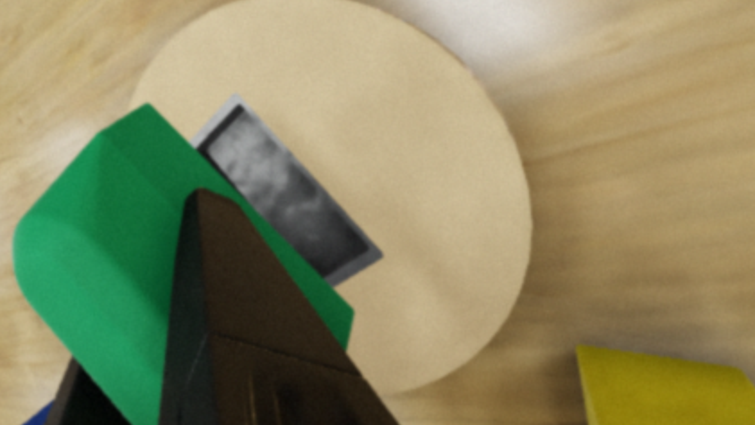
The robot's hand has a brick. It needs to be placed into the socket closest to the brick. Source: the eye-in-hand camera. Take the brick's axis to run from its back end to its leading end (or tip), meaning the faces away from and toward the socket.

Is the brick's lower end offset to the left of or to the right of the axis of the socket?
Right
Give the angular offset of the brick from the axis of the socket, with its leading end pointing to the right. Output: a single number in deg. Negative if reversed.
-5
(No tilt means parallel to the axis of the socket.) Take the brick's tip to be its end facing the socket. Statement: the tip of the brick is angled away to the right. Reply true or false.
false
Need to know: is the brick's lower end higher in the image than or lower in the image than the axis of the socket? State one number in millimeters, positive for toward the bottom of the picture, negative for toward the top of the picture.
-10.4
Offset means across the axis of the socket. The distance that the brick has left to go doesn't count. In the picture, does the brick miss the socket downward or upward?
It misses upward in the picture.
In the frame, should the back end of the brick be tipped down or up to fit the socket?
up
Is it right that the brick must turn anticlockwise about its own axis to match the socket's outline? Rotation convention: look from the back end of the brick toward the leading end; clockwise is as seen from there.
Yes
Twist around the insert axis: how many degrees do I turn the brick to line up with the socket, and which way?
2°, counterclockwise
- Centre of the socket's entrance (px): [268, 197]
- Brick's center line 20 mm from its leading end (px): [166, 287]
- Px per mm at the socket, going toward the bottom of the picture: 2.6
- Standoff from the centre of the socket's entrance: 62.5 mm
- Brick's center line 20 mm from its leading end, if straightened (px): [157, 265]
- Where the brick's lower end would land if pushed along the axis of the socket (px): [294, 174]
